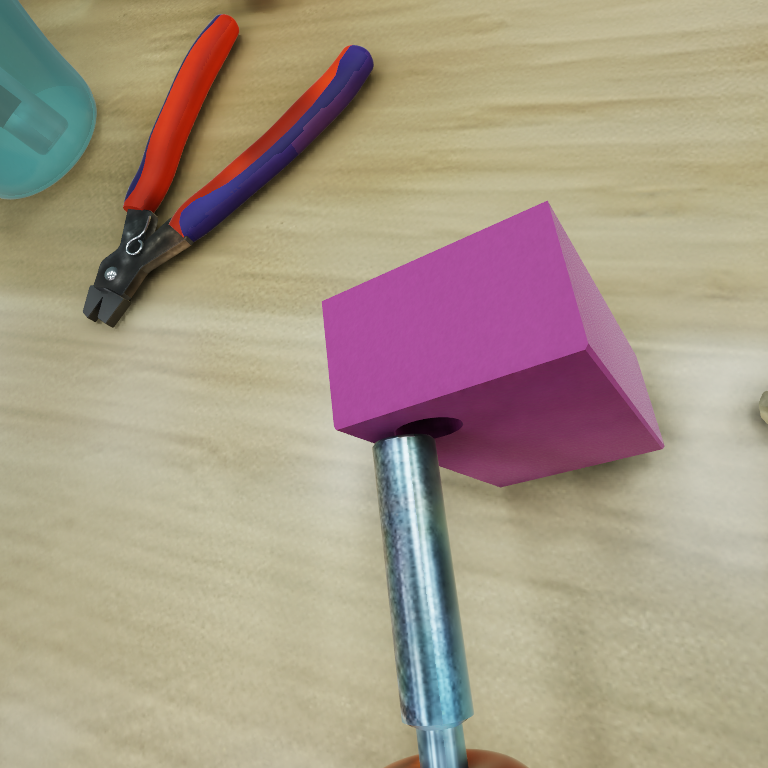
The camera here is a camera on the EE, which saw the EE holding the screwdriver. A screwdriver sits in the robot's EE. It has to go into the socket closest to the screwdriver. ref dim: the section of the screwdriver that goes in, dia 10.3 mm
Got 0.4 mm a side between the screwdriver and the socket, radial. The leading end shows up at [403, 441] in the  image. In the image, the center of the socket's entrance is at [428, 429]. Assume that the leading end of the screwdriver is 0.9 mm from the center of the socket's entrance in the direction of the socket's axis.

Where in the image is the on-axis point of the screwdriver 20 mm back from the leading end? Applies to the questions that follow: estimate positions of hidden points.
[419, 569]
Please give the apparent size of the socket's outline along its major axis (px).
69
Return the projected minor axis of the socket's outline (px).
21
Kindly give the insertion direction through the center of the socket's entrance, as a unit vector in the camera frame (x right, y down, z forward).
[-0.12, -0.92, 0.38]
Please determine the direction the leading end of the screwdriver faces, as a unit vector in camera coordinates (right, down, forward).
[-0.11, -0.94, 0.31]
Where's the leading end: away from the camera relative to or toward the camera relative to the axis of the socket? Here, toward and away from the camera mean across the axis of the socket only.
away
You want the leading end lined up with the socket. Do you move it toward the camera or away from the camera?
toward
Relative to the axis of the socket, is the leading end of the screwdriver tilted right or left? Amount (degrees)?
1.1 deg right
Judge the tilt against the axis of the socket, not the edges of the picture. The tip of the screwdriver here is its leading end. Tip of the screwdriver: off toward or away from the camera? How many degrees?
Toward, 3.9°
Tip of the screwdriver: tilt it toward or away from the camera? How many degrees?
Away, 3.9°
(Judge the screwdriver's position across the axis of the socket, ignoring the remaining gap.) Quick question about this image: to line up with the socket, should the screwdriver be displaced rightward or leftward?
It should be displaced rightward.
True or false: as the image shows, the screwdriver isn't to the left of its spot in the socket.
False
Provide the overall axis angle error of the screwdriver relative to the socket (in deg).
4.0
